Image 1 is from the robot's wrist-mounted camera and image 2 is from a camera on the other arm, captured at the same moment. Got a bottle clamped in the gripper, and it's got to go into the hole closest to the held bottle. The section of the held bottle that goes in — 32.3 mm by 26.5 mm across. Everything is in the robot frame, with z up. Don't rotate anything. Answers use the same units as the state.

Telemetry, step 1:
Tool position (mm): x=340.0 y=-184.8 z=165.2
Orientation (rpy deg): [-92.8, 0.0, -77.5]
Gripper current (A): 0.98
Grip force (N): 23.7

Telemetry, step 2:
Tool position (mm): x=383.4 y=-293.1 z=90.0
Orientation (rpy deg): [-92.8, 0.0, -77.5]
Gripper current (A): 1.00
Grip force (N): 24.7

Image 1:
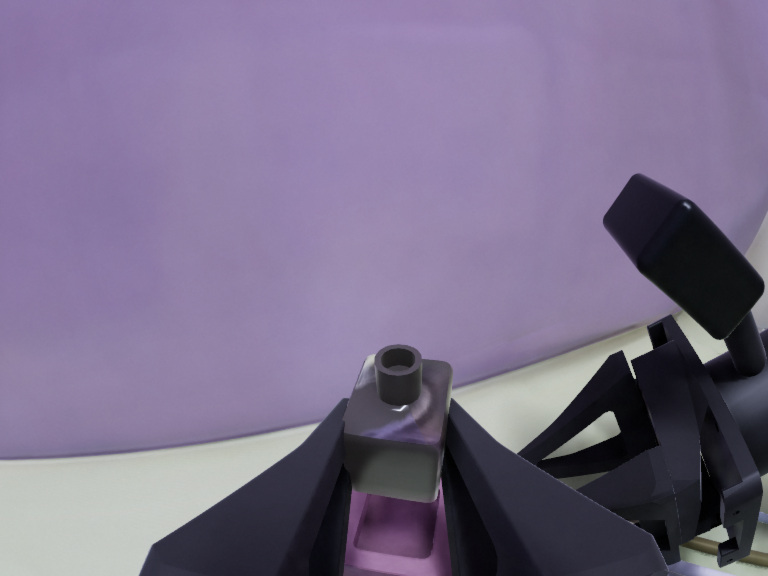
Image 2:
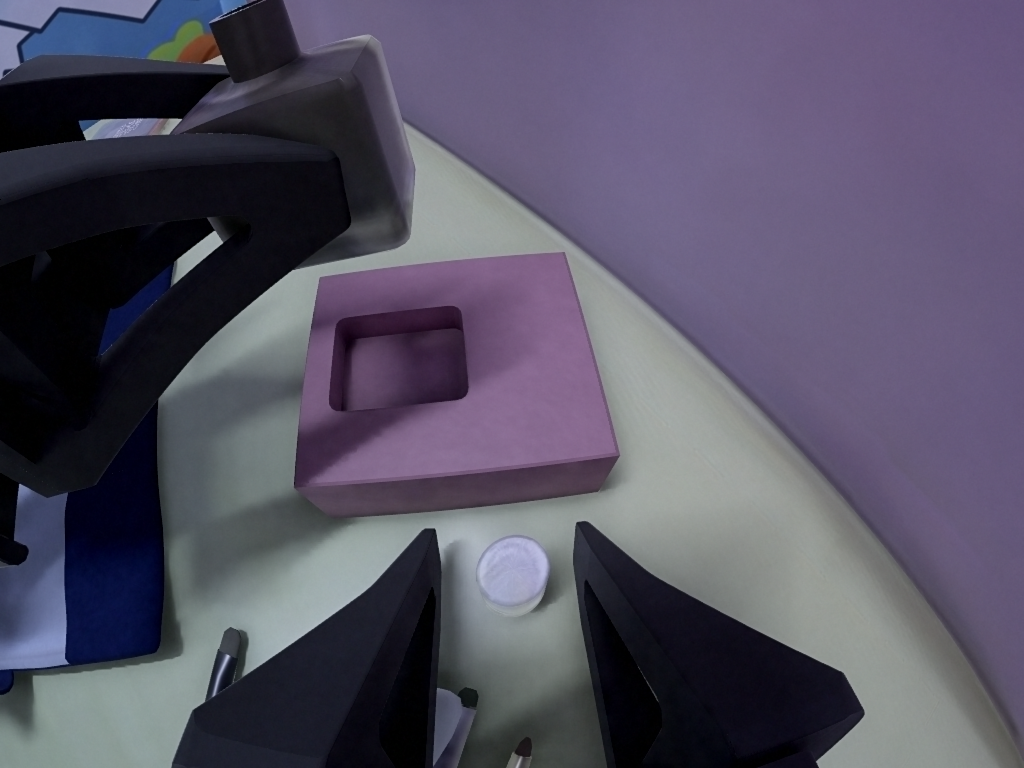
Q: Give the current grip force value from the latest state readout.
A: 24.7 N
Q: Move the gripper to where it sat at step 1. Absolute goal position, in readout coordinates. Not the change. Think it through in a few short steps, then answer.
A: Now at x=383.4 y=-293.1 z=90.0
Move by x=-43.4 y=108.3 z=75.2
x: 383.4 - 43.4 = 340.0
y: -293.1 + 108.3 = -184.8
z: 90.0 + 75.2 = 165.2
Answer: x=340.0 y=-184.8 z=165.2
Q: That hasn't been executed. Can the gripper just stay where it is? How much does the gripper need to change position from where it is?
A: x=0.0 y=0.0 z=0.0
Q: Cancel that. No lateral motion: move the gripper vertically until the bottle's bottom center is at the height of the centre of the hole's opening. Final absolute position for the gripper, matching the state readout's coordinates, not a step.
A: x=383.4 y=-293.1 z=43.5
